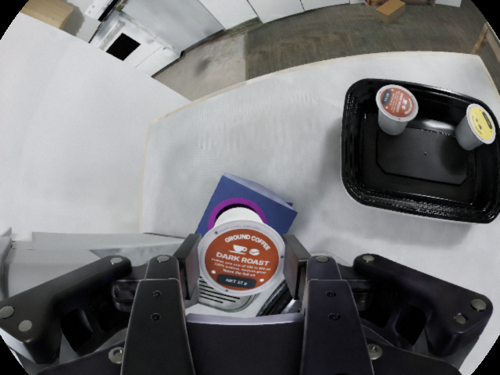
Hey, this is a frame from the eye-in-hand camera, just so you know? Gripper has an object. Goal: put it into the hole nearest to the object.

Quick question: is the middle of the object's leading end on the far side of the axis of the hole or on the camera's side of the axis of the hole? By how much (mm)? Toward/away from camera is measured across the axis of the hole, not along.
Camera's side, 6.1 mm

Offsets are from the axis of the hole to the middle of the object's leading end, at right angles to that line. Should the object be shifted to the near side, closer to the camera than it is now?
No

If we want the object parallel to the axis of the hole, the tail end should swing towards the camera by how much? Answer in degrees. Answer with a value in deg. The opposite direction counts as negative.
3

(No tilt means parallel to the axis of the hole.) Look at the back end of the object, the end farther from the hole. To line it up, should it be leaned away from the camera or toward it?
Toward it

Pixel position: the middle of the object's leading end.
(239, 230)

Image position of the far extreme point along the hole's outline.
(239, 247)

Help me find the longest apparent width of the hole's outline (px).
47 px

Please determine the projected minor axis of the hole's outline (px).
44 px

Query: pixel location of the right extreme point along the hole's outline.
(261, 224)

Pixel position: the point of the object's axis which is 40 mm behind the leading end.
(241, 258)

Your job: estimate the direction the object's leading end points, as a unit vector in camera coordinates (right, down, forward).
[-0.09, -0.19, 0.98]

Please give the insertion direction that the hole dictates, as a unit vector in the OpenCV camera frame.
[-0.09, -0.14, 0.99]

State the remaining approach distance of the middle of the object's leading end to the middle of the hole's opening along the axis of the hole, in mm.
Hard to tell from this far: about 23 to 42 mm. A closer look would help.

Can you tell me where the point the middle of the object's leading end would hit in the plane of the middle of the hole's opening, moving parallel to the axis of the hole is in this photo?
(238, 219)

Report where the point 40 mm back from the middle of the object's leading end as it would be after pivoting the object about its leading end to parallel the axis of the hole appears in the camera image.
(241, 254)

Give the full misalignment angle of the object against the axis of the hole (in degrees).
3°
